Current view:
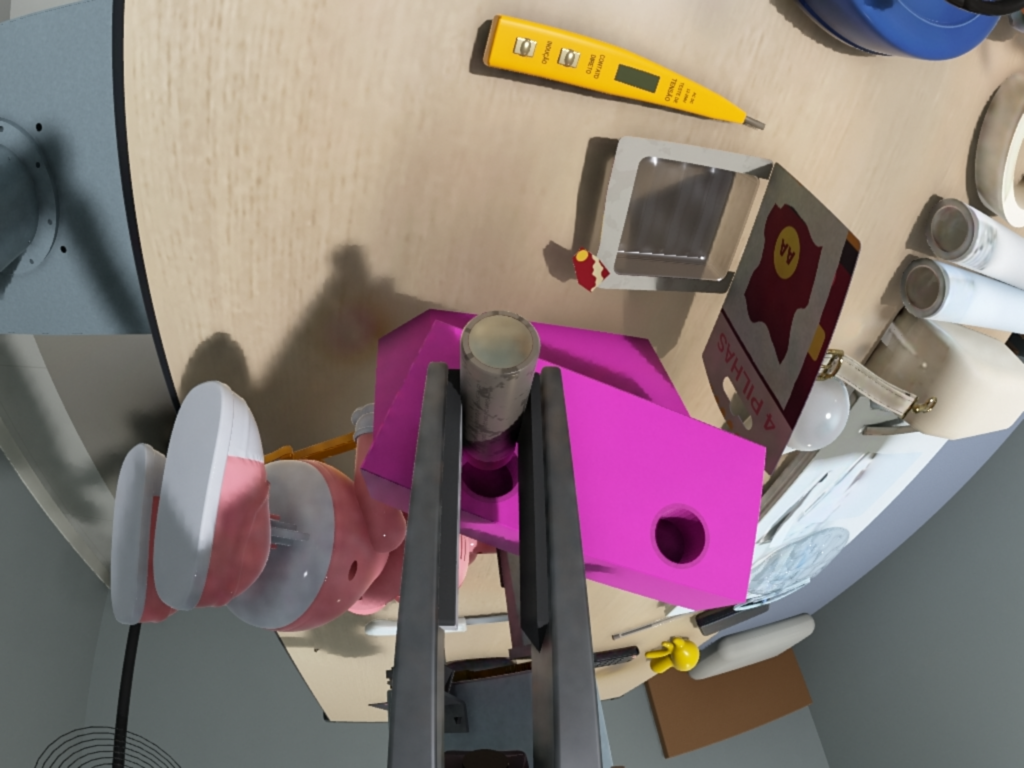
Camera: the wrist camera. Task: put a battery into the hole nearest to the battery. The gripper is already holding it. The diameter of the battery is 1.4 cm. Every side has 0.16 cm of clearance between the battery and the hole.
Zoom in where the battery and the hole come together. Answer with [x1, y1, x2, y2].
[360, 340, 560, 540]
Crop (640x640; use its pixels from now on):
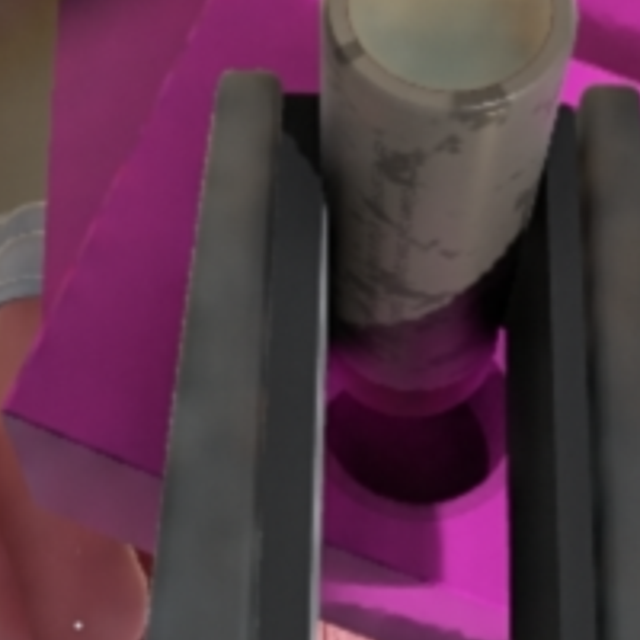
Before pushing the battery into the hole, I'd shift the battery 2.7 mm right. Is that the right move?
No. Swing the battery's tail end 4° right, pivoting on its leading end. Then make that move, and push it straight in.
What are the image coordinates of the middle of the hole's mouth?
(417, 410)
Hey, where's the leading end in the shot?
(408, 343)
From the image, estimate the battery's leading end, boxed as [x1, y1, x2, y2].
[326, 268, 490, 420]
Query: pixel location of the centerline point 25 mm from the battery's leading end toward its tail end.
(424, 208)
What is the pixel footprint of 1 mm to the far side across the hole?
10.6
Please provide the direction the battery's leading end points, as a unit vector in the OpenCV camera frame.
[-0.09, 0.48, 0.87]
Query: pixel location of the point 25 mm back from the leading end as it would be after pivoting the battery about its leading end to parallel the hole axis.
(452, 212)
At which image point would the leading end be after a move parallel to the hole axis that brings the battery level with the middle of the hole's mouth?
(393, 389)
